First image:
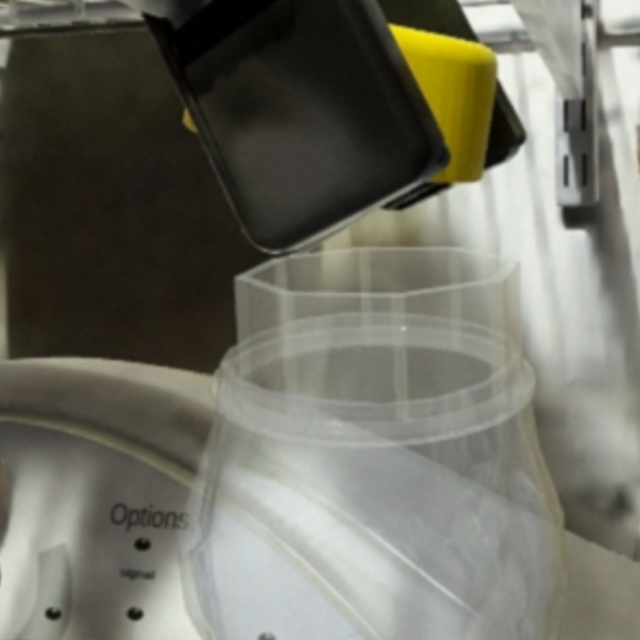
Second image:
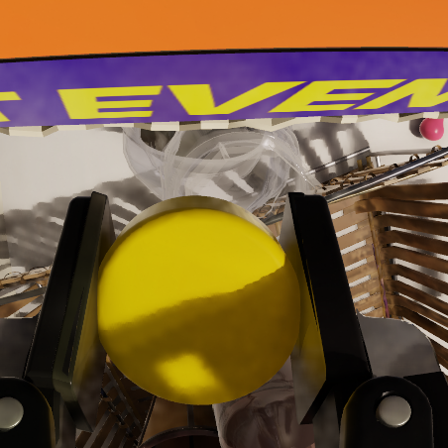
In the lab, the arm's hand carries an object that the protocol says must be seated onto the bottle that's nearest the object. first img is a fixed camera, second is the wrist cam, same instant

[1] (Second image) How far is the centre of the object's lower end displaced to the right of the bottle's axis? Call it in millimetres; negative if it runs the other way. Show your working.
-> Leading end at (198, 287), bottle at (256, 218)
Gap along the axis ≈ 11.4 mm
Pushed straight on, it lands at (194, 262)
Its miss has a component of 70.8 px to the left
Scale that way ≈ 4.81 px/mm
Offset = 70.8 / 4.81 = 14.7 mm
So: -14.7
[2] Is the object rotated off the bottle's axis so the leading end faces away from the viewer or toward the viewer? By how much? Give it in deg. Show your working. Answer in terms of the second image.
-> If it were straight, the object would be seen about 28° from end-on
It's seen about 16° from end-on
Its rear end leans 28 - 16 = 12° toward the viewer, so its leading end points away from the viewer
So: away, 12°
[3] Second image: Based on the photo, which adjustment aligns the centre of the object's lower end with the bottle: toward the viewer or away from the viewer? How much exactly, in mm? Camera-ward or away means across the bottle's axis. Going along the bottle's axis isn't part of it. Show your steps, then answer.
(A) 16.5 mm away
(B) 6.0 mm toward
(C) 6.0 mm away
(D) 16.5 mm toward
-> The second image: leading end at (198, 287), bottle at (256, 218)
The first image: leading end at (332, 153), bottle at (378, 267)
Let g be the gap along the axis, d the offset away from the second image's camera, and s the offset to the right in the second image
s ≈ -14.7 mm
In the second image it looks 7.3 mm out along the axis: 0.38 g + 0.91 d + 0.17 s = 7.3
In the first image it looks 13.9 mm out along the axis: 0.98 g + 0.01 d - 0.18 s = 13.9
Solving: g = 11.4 mm, d = 6.0 mm
So: B
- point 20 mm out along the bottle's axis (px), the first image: (370, 79)
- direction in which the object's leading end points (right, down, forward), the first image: [-0.17, 0.98, 0.14]
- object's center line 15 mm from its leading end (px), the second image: (197, 312)
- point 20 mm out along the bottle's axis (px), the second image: (275, 258)
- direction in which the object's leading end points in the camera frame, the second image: [0.03, 0.07, 1.00]
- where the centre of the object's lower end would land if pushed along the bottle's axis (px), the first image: (337, 246)
